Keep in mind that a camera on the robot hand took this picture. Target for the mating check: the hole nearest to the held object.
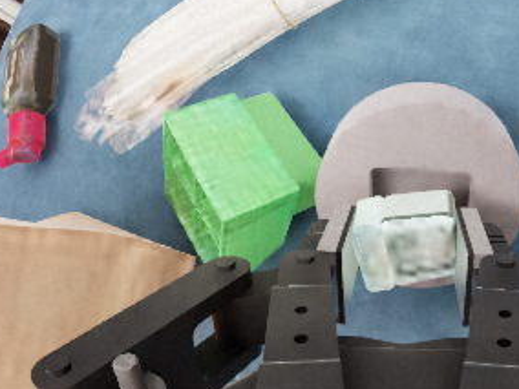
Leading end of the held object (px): [409, 223]
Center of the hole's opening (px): [421, 205]
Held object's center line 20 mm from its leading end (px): [408, 254]
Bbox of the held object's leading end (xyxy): [356, 188, 457, 259]
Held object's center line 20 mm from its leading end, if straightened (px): [408, 257]
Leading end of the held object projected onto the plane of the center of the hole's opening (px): [409, 205]
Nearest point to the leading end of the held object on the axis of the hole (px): [421, 223]
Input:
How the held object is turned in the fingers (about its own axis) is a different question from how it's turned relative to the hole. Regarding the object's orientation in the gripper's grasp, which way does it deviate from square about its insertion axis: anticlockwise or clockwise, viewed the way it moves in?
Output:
Anticlockwise
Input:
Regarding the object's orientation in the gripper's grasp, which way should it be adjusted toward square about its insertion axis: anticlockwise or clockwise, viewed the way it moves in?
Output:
Clockwise
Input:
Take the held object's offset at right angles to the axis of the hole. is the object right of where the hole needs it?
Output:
no
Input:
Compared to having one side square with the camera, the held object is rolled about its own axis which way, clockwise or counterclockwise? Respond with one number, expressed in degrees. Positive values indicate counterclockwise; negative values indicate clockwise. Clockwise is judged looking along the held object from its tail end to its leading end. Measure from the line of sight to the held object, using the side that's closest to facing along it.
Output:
11
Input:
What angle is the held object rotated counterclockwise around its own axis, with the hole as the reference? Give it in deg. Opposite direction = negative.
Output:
11
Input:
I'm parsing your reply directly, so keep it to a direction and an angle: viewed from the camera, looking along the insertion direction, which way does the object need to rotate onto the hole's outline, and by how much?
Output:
clockwise 11°
